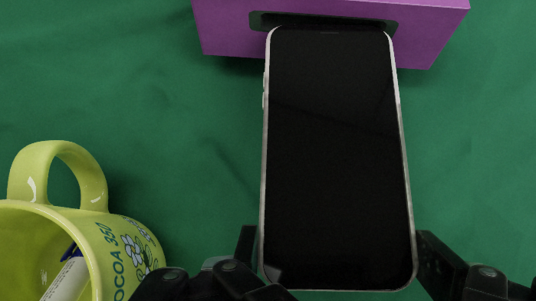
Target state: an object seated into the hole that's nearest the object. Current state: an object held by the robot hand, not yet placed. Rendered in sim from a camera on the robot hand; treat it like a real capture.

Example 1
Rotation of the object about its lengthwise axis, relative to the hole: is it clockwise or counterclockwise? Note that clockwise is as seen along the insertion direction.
Counterclockwise
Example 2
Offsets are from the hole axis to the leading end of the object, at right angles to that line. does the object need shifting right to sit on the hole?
no
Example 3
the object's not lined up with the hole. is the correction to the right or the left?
to the left
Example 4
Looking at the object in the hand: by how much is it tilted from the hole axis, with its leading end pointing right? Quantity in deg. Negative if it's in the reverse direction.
-0.6
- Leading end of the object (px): [327, 29]
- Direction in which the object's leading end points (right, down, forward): [0.02, -0.94, 0.33]
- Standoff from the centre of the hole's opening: 3.0 mm
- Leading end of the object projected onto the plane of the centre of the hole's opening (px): [327, 26]
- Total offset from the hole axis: 3.1 mm
